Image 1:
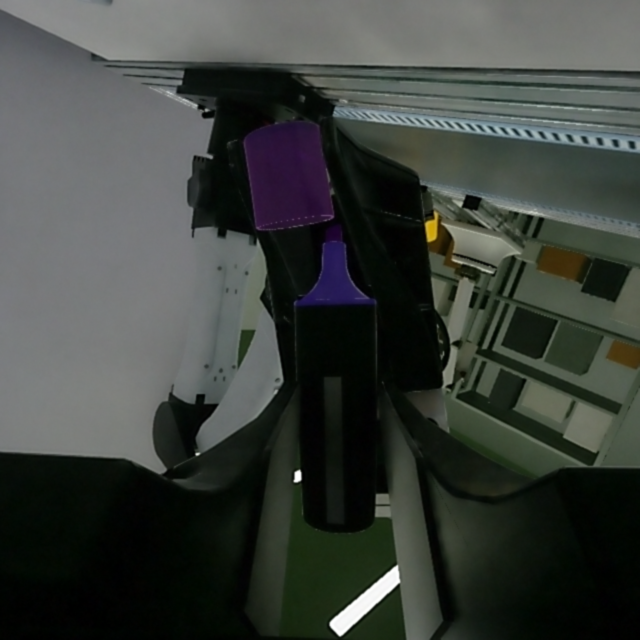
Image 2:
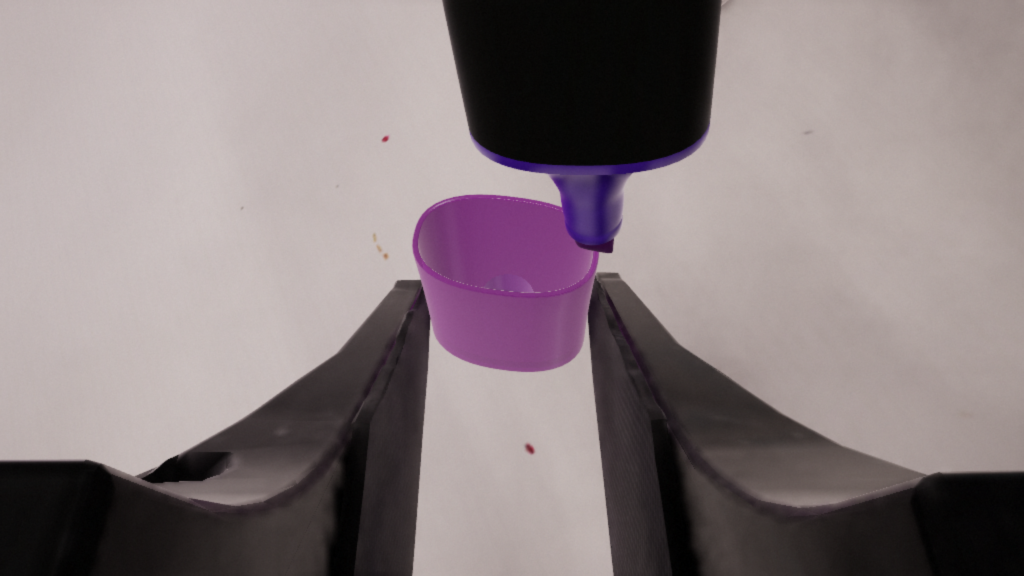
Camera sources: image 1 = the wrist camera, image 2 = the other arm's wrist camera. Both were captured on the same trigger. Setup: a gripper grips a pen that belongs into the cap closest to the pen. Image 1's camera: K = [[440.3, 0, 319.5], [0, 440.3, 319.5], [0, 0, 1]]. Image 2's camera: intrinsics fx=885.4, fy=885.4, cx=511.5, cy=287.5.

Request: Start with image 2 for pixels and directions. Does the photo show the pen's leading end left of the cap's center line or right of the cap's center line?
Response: right

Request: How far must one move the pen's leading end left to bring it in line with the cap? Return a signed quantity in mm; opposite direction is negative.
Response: 13

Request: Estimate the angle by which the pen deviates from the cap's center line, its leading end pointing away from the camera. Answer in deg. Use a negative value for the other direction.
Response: -7

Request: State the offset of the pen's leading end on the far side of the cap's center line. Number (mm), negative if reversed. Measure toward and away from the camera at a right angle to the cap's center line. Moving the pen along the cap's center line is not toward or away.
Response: -2

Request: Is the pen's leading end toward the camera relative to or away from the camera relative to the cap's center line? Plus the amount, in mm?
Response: toward, 2 mm

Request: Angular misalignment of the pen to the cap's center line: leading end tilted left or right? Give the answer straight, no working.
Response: right

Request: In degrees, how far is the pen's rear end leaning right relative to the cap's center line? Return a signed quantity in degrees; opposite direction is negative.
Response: -6
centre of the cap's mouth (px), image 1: [295, 222]
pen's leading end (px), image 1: [334, 224]
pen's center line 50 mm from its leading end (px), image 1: [336, 372]
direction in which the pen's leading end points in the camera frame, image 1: [-0.02, -1.00, 0.02]
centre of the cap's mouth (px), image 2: [505, 243]
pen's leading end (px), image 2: [596, 250]
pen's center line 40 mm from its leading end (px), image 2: [583, 22]
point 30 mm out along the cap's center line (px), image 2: [500, 114]
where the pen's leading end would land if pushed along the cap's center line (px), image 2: [595, 259]
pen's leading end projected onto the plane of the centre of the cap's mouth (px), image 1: [332, 216]

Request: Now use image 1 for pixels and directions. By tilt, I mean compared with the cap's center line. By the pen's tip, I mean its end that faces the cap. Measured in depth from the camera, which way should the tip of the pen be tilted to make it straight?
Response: Toward the camera

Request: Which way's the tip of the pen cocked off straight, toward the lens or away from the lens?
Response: Away
